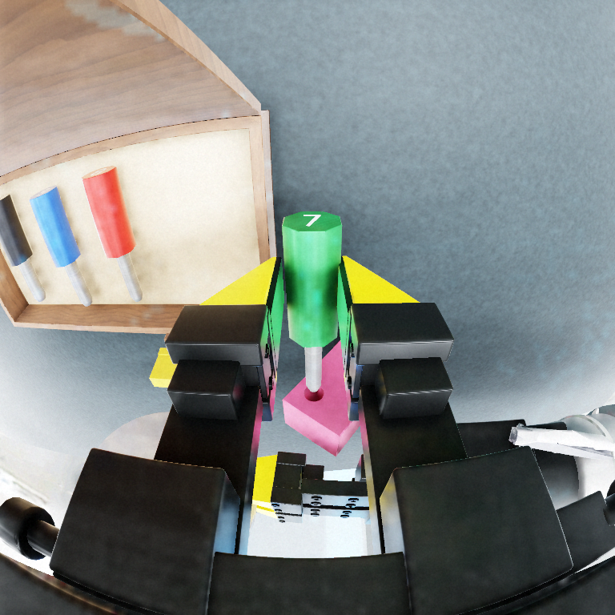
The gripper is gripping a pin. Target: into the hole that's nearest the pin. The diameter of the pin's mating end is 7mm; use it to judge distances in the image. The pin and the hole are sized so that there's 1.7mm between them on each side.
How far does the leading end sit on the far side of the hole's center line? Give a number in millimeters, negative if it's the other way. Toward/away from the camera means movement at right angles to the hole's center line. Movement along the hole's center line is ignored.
-8.9
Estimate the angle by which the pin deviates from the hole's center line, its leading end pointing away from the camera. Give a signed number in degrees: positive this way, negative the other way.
-4.1
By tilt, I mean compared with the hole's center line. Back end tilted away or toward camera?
away
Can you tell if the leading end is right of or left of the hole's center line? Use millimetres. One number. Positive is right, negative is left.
-0.1
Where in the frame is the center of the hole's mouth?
(313, 393)
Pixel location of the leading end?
(313, 388)
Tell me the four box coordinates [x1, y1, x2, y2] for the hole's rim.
[303, 385, 323, 401]
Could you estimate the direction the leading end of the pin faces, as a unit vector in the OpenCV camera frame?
[0.02, 0.81, 0.59]
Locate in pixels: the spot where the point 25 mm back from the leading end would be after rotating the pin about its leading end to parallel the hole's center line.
(314, 353)
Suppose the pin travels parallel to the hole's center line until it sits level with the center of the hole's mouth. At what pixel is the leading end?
(313, 407)
